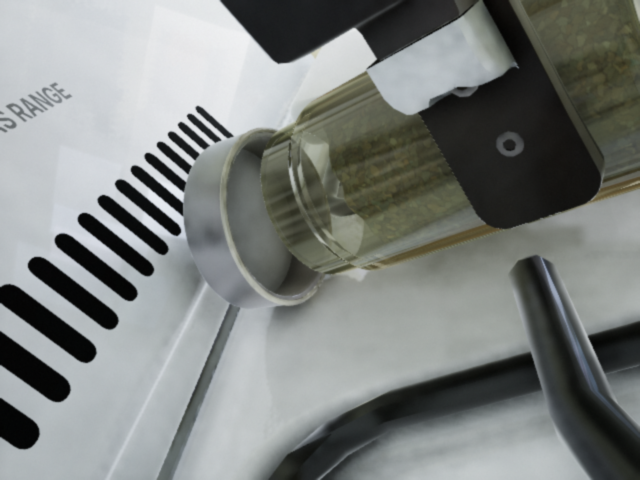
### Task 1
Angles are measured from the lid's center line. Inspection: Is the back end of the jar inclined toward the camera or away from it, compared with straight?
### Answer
The back end is inclined 6° toward the camera.
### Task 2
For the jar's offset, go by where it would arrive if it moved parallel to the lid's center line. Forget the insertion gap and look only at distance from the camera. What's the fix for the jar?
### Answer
Move it toward the camera.
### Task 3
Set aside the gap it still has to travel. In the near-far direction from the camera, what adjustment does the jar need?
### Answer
Move it nearer the camera.
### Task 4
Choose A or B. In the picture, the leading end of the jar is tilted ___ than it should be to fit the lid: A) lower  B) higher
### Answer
A
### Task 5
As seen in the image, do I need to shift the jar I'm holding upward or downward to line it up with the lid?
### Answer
downward
